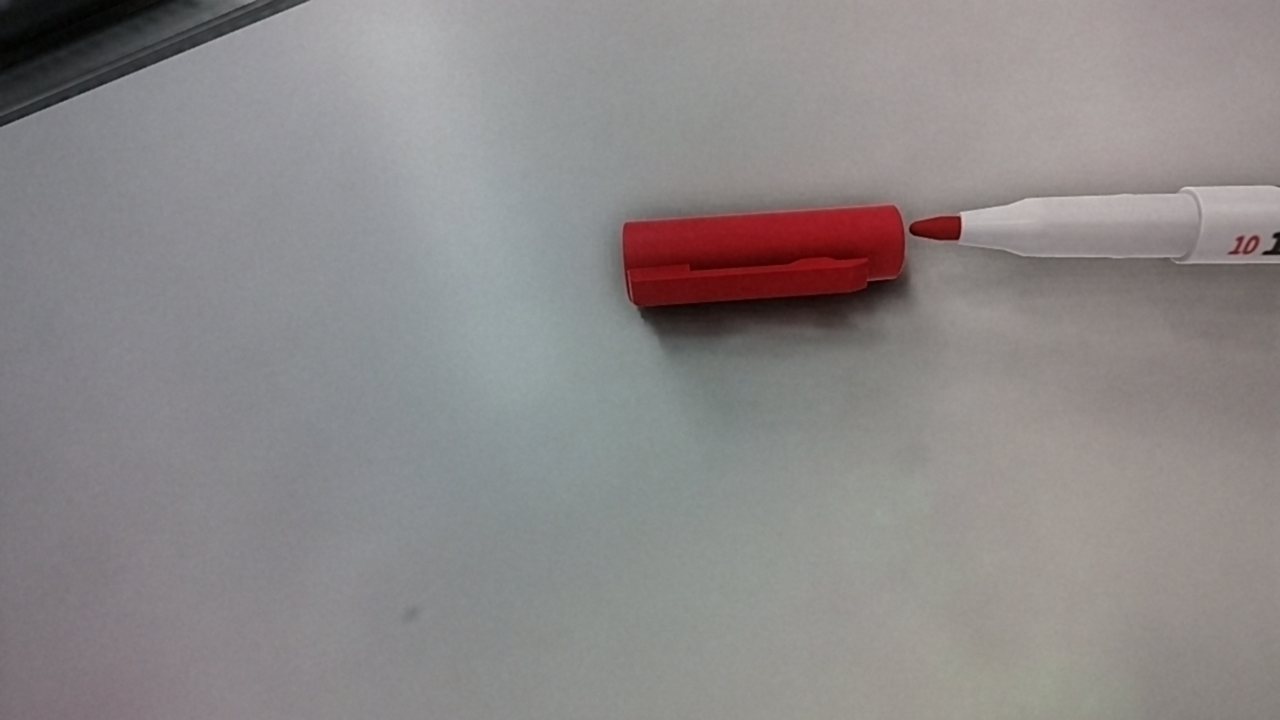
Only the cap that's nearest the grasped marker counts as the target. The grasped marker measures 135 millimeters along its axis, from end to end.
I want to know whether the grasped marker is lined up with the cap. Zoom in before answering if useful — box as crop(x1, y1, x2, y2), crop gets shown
crop(790, 90, 1140, 440)
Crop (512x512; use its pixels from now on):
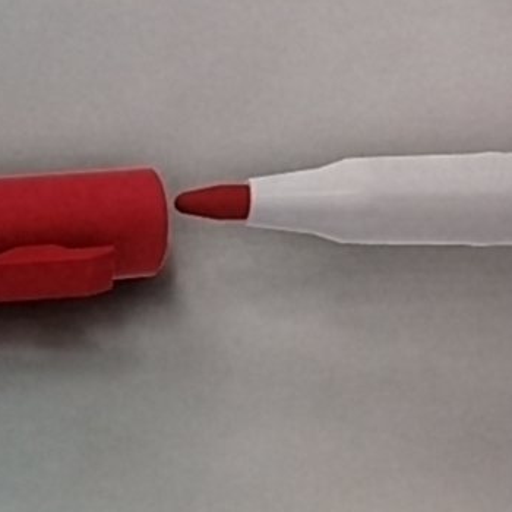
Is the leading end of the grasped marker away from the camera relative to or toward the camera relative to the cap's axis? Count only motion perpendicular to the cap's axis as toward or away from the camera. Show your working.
Leading end at (174, 203), cap at (152, 221)
Gap along the axis ≈ 0.9 mm
Pushed straight in, it lands at (165, 203)
Its miss has a component of 13.2 px toward the camera
Scale that way ≈ 2.98 px/mm
Offset = 13.2 / 2.98 = 4.4 mm
=> toward
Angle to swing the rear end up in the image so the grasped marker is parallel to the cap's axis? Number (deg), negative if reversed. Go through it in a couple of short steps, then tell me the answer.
Leading end at (174, 203)
20 mm back along its center line: (395, 200)
If it were straight, that would be at (385, 185)
The difference has a component of 15.5 px down in the image
At about 10.64 px/mm, that's 15.5 / 10.64 = 1.5 mm
Its rear end leans asin(1.5 / 20) = 4° that way, so its leading end points up in the image
=> 4
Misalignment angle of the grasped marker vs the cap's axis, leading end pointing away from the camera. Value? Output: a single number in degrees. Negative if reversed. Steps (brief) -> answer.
Leading end at (174, 203)
20 mm back along its center line: (395, 200)
If it were straight, that would be at (385, 185)
The difference has a component of 11.7 px toward the camera
At about 5.29 px/mm, that's 11.7 / 5.29 = 2.2 mm
Its rear end leans asin(2.2 / 20) = 6° that way, so its leading end points away from the camera
=> 6
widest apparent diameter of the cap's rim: 94 px
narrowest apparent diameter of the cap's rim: 27 px
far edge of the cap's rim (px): (139, 222)
